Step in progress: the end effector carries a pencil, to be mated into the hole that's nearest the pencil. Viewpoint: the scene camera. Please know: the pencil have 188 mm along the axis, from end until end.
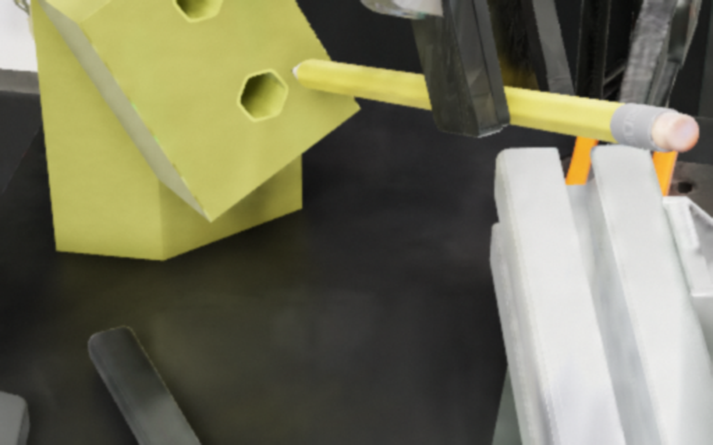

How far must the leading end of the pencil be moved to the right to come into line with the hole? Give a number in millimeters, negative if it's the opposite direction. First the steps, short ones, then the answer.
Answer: Leading end at x=292, y=70, hole at x=262, y=95
Gap along the axis ≈ 0.3 mm
Pushed straight in, it lands at x=291, y=70
Its miss has a component of 29.3 px to the right
Scale that way ≈ 3.71 px/mm
Offset = 29.3 / 3.71 = 7.9 mm
=> -7.9
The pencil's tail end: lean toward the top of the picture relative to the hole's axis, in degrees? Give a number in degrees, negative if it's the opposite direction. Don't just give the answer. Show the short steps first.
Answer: Leading end at x=292, y=70
50 mm back along its center line: x=369, y=82
If it were straight, that would be at x=376, y=122
The difference has a component of 39.0 px toward the top of the picture
At about 4.18 px/mm, that's 39.0 / 4.18 = 9.3 mm
Its tail end leans asin(9.3 / 50) = 11° that way, so its leading end points toward the bottom of the picture
=> 11
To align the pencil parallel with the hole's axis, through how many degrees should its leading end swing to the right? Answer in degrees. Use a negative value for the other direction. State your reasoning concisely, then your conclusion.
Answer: Leading end at x=292, y=70
50 mm back along its center line: x=369, y=82
If it were straight, that would be at x=376, y=122
The difference has a component of 5.9 px to the left
At about 3.97 px/mm, that's 5.9 / 3.97 = 1.5 mm
Its tail end leans asin(1.5 / 50) = 2° that way, so its leading end points to the right
=> -2
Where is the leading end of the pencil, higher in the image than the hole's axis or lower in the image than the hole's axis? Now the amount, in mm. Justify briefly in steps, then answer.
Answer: Leading end at x=292, y=70, hole at x=262, y=95
Gap along the axis ≈ 0.3 mm
Pushed straight in, it lands at x=291, y=70
Its miss has a component of 21.5 px toward the top of the picture
Scale that way ≈ 3.85 px/mm
Offset = 21.5 / 3.85 = 5.6 mm
=> higher, 5.6 mm
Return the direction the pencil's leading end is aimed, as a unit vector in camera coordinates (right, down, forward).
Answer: [-0.38, -0.12, 0.92]
